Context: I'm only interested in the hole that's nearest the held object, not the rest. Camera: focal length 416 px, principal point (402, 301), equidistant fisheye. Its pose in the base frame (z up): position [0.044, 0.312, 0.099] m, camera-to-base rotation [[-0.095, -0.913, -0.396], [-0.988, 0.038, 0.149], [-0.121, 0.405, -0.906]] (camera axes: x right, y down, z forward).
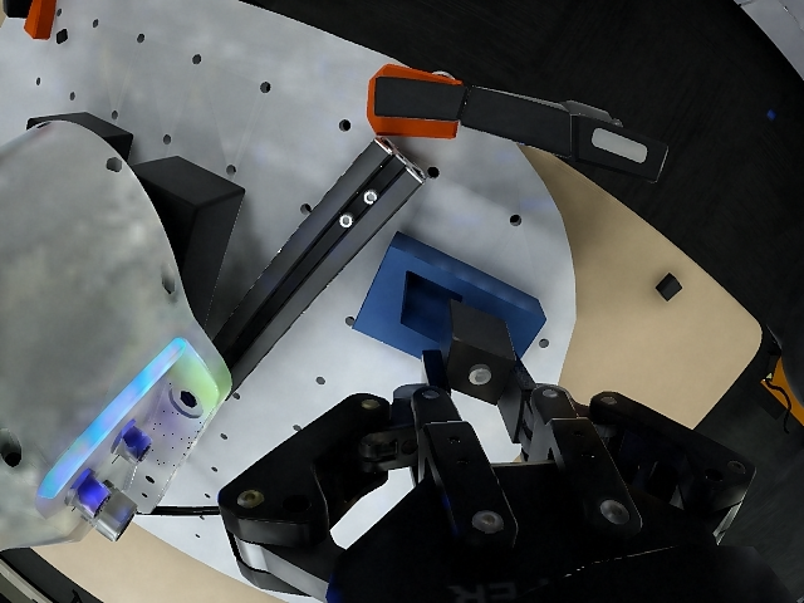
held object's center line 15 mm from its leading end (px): (474, 357)
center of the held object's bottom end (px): (470, 333)

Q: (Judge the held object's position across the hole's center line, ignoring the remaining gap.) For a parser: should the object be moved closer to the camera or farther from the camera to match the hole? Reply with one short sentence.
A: It should be moved closer to the camera.

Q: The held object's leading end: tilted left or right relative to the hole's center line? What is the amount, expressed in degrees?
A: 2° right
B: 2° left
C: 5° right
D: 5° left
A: D
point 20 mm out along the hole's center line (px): (427, 334)

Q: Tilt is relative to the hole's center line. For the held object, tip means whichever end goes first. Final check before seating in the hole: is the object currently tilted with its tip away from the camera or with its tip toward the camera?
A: It is tilted with its tip 10° toward the camera.
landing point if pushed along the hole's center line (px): (469, 328)
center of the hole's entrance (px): (431, 311)

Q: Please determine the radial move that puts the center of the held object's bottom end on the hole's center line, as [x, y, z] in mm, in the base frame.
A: [8.2, 15.9, 0.0]
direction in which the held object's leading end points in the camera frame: [0.03, -0.56, 0.83]

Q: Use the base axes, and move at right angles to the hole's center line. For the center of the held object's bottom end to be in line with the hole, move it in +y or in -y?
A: +y
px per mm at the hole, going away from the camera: 2.2
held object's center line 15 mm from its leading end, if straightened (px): (471, 351)
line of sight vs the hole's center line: 26°

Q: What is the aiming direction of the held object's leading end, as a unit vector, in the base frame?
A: [0.18, 0.07, -0.98]

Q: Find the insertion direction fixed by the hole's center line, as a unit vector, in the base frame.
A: [0.00, 0.00, -1.00]
